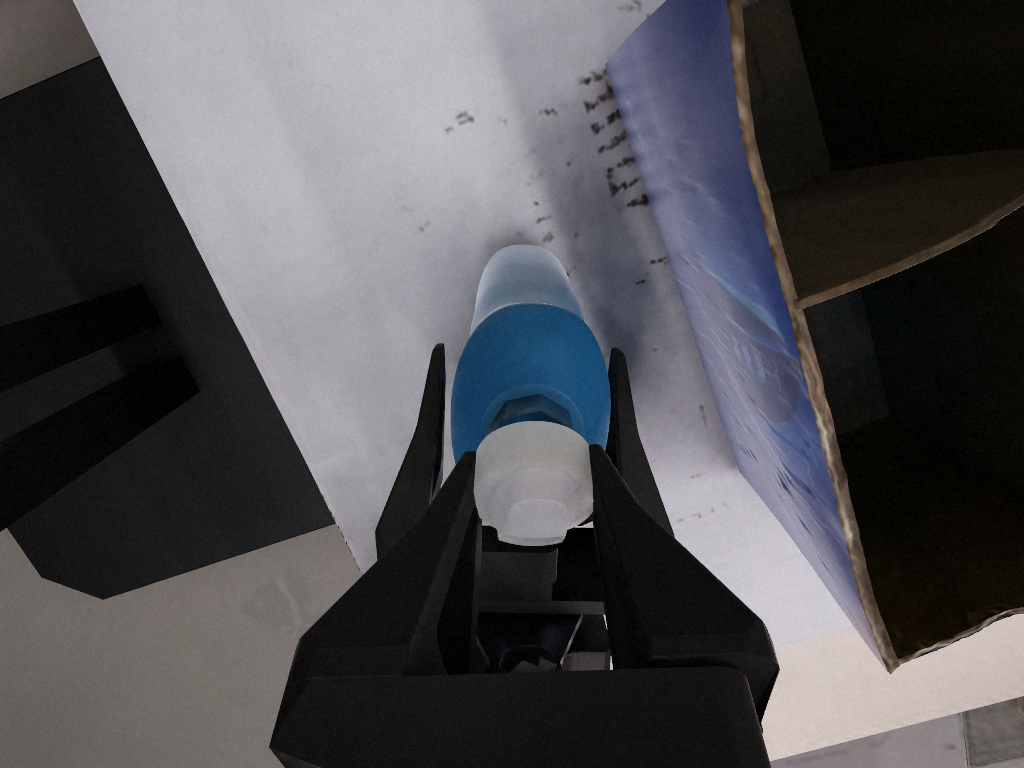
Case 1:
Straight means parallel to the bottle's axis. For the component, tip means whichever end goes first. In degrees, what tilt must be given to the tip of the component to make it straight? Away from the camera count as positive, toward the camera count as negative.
+27°
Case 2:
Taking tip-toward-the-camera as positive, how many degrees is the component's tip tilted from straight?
27 degrees
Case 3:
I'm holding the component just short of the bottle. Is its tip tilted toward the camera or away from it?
Toward the camera.
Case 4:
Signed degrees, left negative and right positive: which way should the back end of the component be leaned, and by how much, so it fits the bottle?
+2°
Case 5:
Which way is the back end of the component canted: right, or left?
It's canted left.
